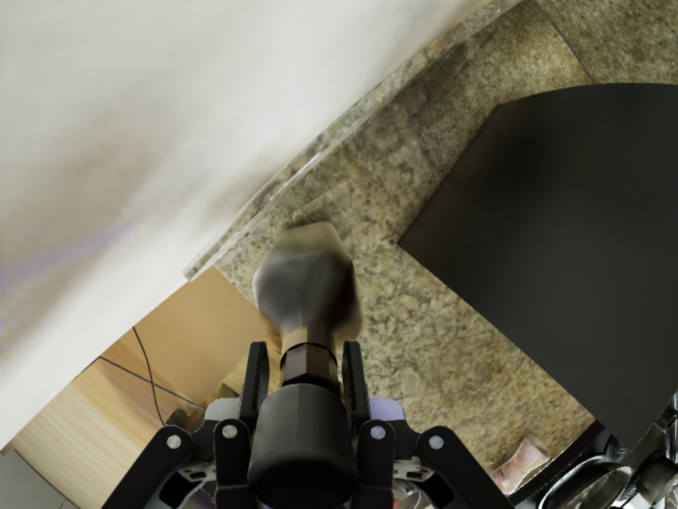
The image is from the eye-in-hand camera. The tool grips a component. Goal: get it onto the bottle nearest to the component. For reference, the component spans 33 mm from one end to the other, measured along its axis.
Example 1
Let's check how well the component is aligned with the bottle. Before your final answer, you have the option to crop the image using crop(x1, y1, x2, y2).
crop(230, 309, 430, 509)
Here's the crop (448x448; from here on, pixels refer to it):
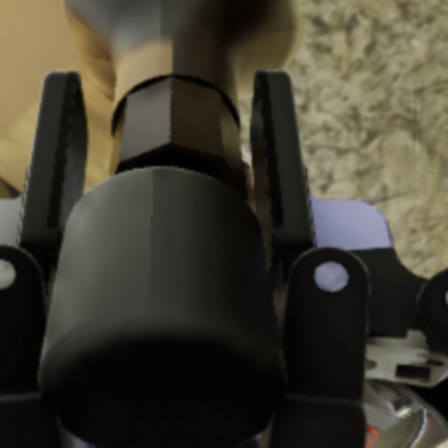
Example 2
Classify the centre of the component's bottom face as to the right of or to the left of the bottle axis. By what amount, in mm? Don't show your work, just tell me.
Left, 1.8 mm
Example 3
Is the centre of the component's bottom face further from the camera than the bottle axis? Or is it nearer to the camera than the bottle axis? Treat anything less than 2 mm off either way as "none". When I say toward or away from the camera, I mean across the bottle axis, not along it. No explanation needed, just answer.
Nearer
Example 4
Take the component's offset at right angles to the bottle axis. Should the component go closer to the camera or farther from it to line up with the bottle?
Farther
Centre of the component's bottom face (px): (163, 241)
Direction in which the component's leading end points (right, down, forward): [-0.08, -0.21, 0.98]
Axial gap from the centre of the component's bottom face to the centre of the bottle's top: 16.4 mm
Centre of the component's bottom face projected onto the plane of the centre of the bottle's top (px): (165, 183)
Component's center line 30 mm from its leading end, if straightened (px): (160, 384)
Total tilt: 1 deg
